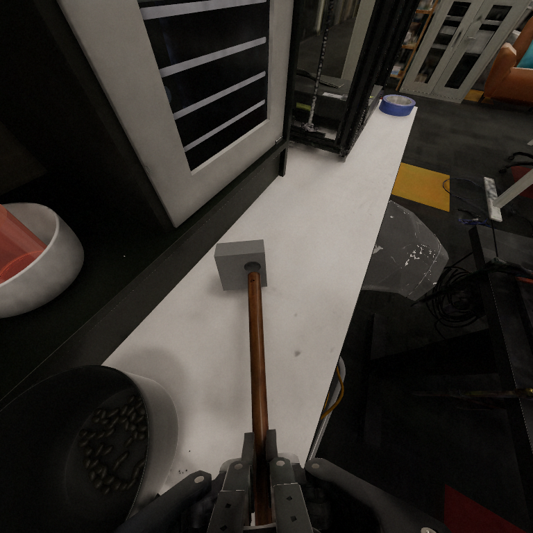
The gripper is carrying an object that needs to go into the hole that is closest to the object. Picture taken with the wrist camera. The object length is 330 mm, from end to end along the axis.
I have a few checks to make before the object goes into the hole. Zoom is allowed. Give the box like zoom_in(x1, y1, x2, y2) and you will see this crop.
zoom_in(210, 240, 310, 340)
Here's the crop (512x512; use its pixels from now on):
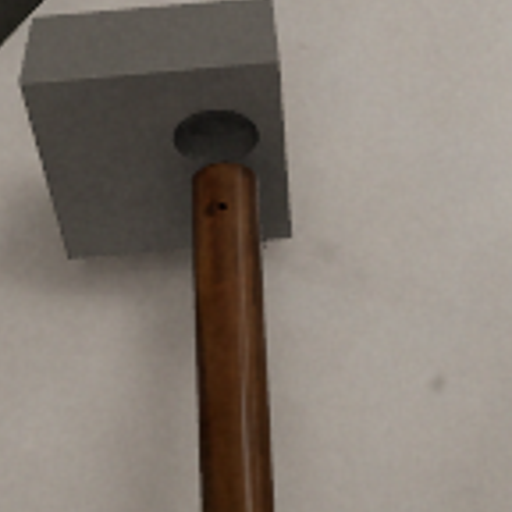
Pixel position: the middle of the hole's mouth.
(215, 137)
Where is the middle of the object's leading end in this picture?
(223, 173)
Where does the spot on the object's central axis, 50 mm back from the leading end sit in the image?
(231, 349)
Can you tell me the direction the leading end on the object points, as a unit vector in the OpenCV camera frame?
[-0.07, -0.73, 0.68]
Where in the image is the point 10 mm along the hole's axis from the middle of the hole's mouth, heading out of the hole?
(216, 163)
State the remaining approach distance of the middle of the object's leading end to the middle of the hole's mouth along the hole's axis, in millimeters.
6 mm
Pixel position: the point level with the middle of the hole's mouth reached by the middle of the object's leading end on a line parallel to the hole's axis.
(223, 157)
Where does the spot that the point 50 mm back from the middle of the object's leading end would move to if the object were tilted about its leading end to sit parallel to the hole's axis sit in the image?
(230, 332)
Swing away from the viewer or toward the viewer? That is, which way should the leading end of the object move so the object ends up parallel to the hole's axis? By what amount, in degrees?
away, 7.2°
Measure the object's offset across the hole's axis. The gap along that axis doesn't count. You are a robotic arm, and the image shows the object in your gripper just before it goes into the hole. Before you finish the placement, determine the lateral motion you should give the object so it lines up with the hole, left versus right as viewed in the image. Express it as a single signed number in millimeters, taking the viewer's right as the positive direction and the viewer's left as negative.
-2 mm
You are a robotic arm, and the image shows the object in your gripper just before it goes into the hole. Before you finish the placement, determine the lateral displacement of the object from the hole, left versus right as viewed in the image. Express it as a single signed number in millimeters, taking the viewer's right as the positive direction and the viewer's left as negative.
+2 mm
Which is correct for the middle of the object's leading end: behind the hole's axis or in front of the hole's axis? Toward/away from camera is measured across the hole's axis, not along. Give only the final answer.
behind
